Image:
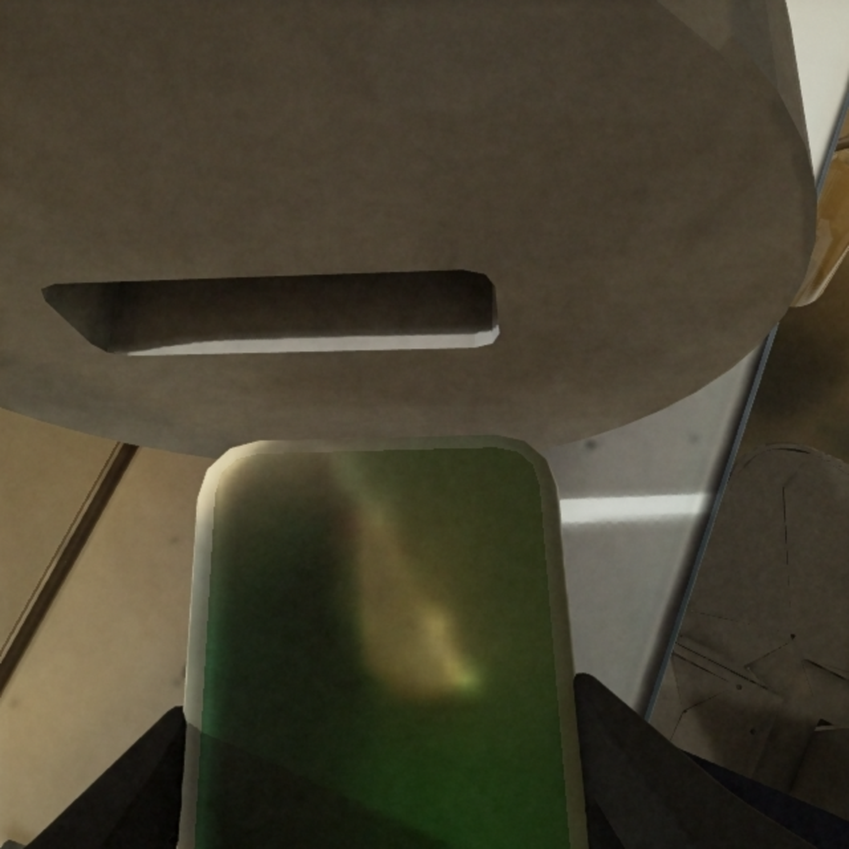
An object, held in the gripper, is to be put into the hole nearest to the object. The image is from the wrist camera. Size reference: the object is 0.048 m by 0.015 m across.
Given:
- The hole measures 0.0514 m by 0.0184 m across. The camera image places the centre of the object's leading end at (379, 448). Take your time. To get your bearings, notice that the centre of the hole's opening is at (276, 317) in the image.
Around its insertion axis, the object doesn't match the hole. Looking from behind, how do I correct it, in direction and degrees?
Counter-clockwise by 7.4°
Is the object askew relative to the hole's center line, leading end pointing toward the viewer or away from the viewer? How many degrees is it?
1.1° away
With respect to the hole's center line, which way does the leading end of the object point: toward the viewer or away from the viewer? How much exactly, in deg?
1.1° away
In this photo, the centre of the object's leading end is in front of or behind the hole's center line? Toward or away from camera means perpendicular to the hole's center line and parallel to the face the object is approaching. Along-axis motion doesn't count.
behind
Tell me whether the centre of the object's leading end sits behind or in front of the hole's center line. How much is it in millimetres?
24 mm behind
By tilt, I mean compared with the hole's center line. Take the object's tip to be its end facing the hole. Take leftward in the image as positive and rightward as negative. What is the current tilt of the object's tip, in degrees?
3.5°
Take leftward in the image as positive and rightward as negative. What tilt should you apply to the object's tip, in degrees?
-3.5°
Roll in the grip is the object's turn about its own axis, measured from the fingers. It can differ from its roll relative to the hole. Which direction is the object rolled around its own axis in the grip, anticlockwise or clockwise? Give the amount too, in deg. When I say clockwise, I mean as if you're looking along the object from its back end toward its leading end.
1.4° anticlockwise
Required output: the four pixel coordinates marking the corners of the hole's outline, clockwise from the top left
(27, 284), (493, 268), (500, 346), (104, 356)
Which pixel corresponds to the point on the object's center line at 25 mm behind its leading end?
(381, 628)
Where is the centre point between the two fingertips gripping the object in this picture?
(383, 727)
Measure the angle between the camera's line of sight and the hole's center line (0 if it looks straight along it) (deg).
62.9
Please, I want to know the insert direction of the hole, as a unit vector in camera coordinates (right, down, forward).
[0.03, -0.93, 0.36]
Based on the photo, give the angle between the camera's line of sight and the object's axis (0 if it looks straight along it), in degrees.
70.1
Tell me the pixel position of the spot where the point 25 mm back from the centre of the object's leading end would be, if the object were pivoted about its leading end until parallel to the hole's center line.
(369, 629)
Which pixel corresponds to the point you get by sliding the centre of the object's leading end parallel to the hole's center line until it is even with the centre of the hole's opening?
(381, 402)
